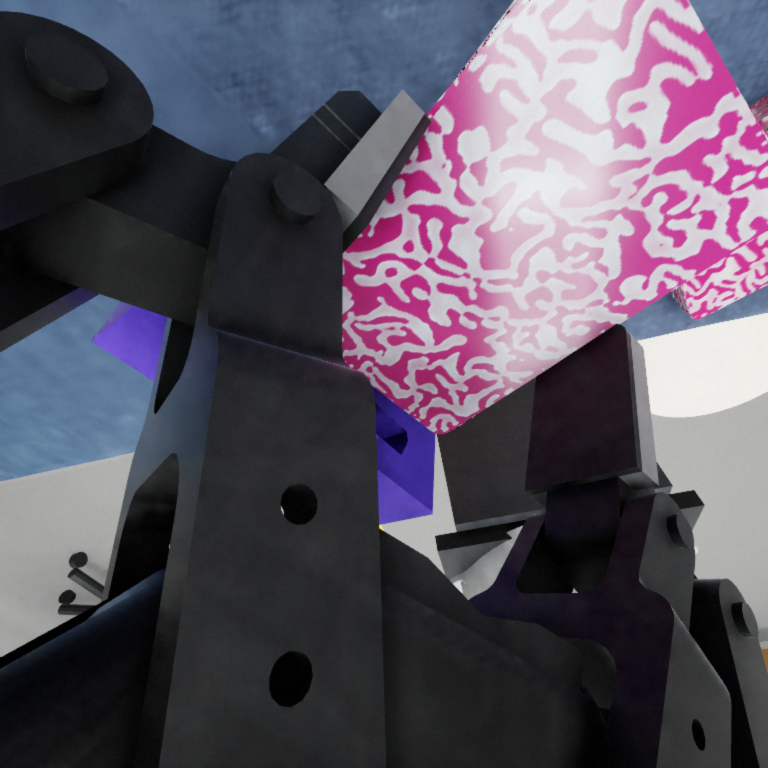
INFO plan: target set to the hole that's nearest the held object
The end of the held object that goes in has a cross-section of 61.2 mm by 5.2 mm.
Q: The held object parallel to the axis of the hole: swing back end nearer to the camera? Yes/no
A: no
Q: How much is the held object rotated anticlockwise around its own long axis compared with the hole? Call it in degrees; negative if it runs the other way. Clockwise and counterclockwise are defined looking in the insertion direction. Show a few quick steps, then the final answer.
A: Across its leading end, its midline runs from (276, 311) to (439, 431)
Matched to the hole, that would run from (272, 320) to (439, 421)
So it's rolled about 8° clockwise
Final answer: -8
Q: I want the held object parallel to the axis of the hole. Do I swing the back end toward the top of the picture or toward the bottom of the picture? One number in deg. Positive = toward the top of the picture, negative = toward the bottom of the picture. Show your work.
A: Leading end at (364, 376)
50 mm back along its center line: (517, 239)
If it were straight, that would be at (553, 295)
The difference has a component of 64.6 px toward the top of the picture
At about 4.91 px/mm, that's 64.6 / 4.91 = 13.2 mm
Its back end leans asin(13.2 / 50) = 15° that way, so its leading end points toward the bottom of the picture
Final answer: -15
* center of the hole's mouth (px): (340, 386)
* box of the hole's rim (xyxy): [243, 305, 407, 451]
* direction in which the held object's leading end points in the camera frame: [-0.64, 0.54, 0.54]
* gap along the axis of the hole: 8.7 mm
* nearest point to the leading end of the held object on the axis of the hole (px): (364, 376)
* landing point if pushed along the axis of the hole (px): (340, 386)
